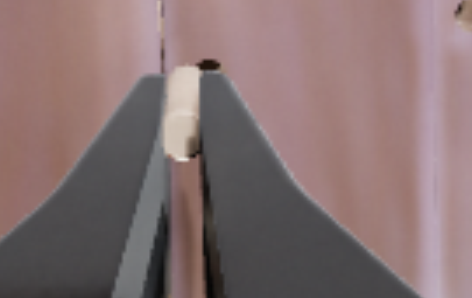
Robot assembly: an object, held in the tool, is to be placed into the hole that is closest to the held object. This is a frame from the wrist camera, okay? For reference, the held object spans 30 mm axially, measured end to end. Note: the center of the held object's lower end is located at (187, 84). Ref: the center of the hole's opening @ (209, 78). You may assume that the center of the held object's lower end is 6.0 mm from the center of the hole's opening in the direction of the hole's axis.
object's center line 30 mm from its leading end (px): (181, 136)
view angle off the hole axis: 13.3°
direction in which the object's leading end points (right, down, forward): [-0.05, -0.04, 1.00]
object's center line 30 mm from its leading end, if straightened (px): (199, 149)

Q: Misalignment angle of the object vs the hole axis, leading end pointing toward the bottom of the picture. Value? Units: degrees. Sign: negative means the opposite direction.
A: 2.7

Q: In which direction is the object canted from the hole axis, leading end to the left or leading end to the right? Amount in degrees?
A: right, 3.5°

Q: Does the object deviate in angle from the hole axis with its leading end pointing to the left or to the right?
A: right
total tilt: 4.4°
